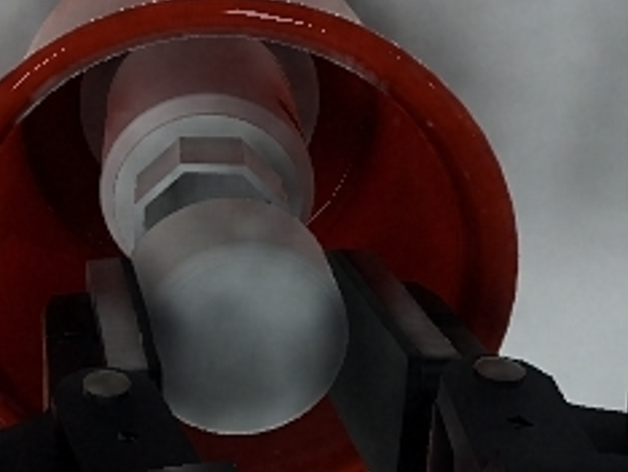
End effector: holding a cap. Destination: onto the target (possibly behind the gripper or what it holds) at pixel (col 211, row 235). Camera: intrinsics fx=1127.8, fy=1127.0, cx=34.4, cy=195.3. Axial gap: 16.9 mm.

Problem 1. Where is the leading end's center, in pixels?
(224, 298)

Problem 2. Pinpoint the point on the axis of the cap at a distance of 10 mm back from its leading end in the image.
(237, 328)

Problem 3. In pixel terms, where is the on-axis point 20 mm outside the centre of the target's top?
(216, 294)

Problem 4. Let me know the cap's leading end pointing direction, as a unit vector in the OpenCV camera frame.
[-0.03, -0.35, 0.94]

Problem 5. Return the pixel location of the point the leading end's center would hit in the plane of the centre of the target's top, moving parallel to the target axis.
(218, 248)

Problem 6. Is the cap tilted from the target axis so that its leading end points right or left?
Left

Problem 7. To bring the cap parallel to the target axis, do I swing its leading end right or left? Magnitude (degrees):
8.0 deg right

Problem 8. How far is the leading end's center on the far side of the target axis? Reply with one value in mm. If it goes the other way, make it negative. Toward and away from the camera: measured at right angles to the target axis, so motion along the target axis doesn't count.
2.4

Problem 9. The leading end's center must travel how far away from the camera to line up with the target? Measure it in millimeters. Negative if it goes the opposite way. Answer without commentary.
-2.4

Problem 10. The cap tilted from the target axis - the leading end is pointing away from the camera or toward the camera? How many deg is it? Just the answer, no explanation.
1.8 deg away
